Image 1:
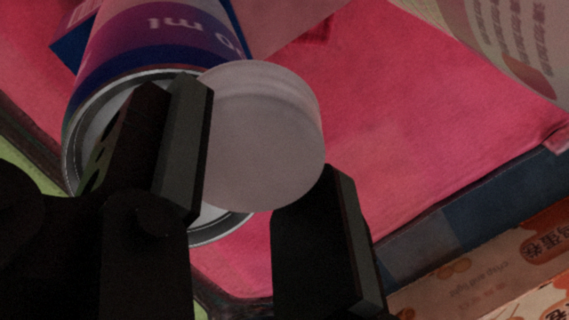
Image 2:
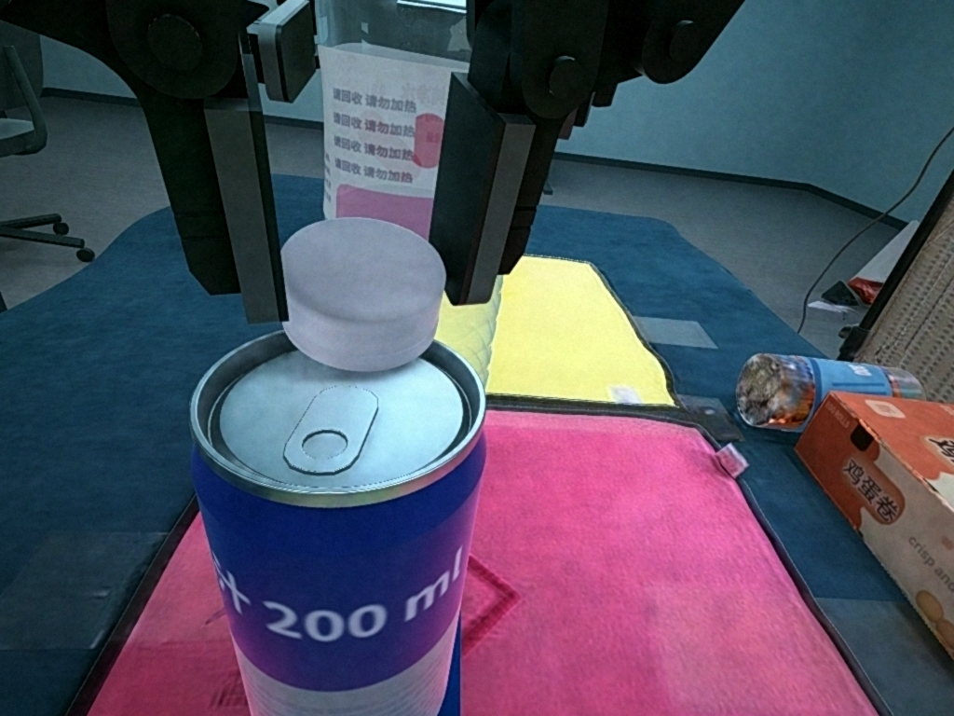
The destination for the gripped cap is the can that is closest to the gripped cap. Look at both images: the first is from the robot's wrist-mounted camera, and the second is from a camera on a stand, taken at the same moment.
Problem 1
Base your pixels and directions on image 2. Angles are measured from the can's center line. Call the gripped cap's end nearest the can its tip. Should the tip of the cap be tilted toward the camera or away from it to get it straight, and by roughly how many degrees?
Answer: Toward the camera, 14°
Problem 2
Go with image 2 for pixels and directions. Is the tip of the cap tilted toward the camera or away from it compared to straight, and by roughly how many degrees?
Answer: Away from the camera, 14°
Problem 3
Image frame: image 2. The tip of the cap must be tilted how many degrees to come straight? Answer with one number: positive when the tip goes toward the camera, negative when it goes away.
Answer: +14°
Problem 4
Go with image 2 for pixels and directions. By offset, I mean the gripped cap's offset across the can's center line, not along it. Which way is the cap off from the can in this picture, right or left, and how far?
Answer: Right, 2.9 mm
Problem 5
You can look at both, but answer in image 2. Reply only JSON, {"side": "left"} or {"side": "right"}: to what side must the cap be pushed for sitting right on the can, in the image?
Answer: {"side": "left"}
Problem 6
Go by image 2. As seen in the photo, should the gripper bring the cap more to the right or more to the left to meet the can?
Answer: It should bring it more to the left.
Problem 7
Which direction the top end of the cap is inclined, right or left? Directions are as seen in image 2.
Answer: It is inclined to the right.
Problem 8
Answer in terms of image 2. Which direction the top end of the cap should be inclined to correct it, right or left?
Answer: It should be inclined to the left.
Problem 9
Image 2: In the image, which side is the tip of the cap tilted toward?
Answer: Left
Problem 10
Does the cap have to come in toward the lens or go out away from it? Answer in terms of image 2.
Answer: in
